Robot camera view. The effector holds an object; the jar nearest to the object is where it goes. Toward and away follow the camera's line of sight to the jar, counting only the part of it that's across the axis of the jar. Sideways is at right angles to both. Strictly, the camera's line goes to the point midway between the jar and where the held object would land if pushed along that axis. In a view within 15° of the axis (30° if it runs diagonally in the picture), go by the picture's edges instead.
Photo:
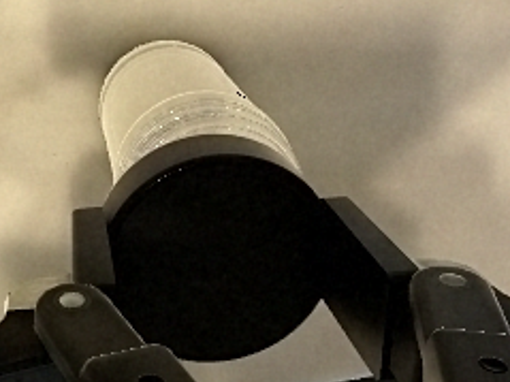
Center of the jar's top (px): (219, 211)
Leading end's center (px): (206, 237)
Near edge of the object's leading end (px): (162, 144)
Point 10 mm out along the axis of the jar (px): (227, 228)
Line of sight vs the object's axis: 30 degrees
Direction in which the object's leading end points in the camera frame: [-0.05, -0.38, 0.92]
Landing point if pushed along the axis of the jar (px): (195, 211)
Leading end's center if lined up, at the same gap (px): (232, 237)
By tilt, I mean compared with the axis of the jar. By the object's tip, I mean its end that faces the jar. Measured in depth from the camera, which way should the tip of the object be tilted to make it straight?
Away from the camera
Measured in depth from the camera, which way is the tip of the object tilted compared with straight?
Toward the camera
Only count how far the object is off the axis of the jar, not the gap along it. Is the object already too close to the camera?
Yes
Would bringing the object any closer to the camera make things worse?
Yes
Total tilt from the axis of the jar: 3 degrees
